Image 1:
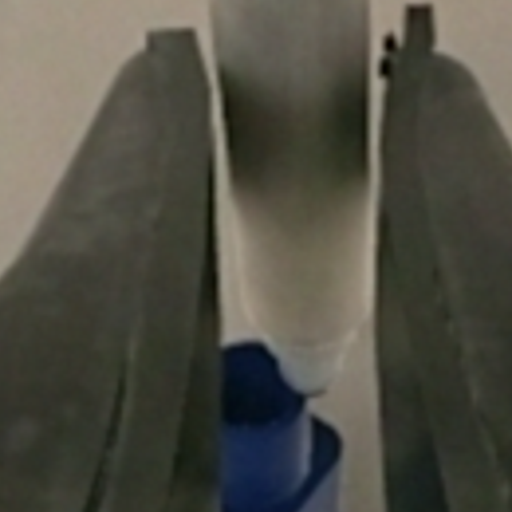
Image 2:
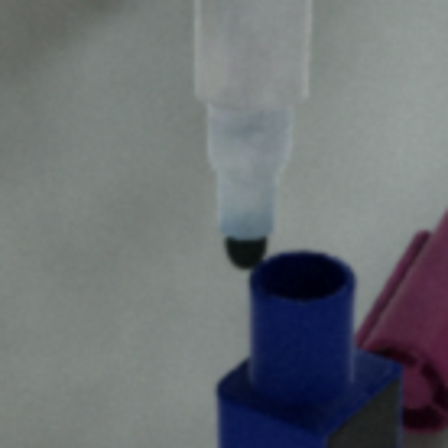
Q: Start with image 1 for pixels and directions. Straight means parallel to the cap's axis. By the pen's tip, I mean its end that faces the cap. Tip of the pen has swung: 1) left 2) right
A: 2

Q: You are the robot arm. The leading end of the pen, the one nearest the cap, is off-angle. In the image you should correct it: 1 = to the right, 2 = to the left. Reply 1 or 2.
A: 2

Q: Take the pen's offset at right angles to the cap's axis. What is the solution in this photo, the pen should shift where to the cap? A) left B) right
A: A

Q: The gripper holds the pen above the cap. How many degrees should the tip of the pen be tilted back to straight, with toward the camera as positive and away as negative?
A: +10°

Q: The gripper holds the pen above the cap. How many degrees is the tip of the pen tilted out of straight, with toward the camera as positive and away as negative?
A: -10°

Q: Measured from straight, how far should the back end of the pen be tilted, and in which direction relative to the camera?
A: 10°, away from the camera
